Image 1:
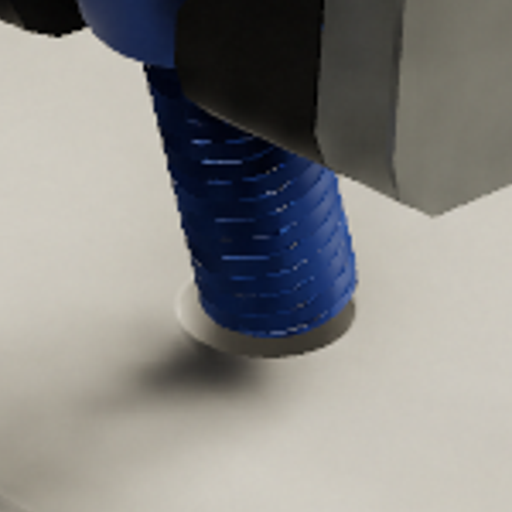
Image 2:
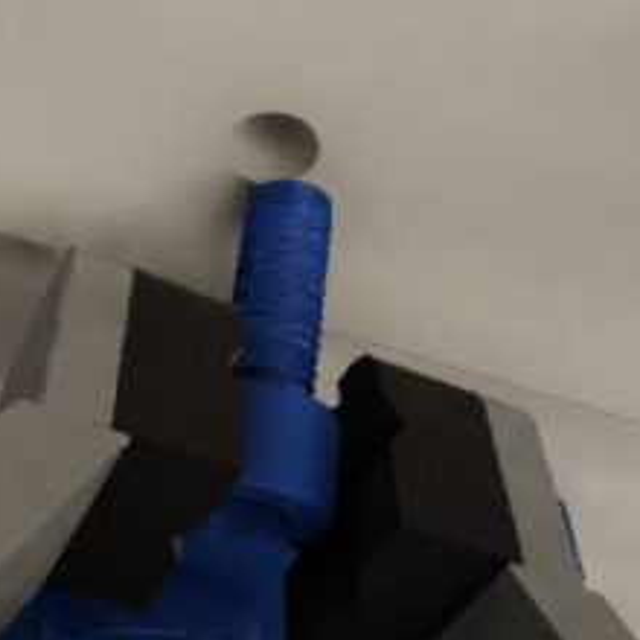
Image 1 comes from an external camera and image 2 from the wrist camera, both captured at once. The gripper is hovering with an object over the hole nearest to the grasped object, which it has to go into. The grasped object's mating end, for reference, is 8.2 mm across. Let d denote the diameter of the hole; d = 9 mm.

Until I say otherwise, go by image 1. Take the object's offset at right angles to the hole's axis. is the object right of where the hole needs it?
yes
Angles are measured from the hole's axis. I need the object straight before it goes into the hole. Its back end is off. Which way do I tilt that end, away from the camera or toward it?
Away from the camera.
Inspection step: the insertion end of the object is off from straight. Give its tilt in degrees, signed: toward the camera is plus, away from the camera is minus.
-9°
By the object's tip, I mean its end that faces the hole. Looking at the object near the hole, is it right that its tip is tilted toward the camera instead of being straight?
No
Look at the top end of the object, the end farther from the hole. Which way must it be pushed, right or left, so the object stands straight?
Right
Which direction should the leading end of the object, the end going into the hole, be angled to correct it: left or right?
left
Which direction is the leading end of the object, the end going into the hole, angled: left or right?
right
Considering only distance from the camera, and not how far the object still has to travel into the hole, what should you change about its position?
Move it farther from the camera
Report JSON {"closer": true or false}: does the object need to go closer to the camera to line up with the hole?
{"closer": false}
